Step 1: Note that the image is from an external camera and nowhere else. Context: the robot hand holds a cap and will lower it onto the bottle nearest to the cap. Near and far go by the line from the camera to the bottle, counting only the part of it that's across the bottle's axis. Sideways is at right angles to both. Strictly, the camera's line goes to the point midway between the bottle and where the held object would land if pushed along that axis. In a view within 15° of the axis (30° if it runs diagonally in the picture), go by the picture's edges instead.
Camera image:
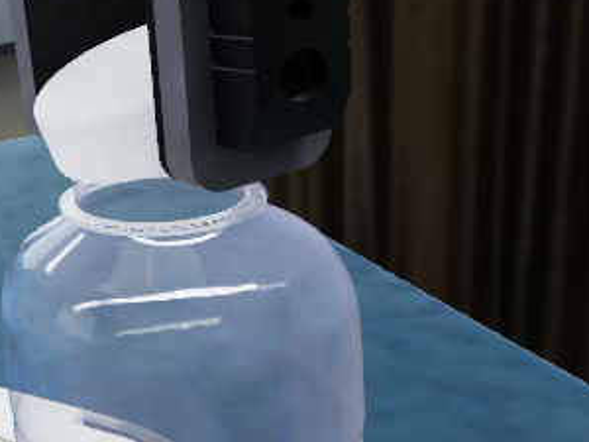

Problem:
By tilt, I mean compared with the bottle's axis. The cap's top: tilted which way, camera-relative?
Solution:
Toward the camera.

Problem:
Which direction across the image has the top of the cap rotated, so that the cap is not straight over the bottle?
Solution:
Left

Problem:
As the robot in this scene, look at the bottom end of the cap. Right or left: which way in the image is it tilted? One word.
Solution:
right

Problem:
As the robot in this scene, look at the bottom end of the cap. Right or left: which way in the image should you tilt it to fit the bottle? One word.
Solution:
left
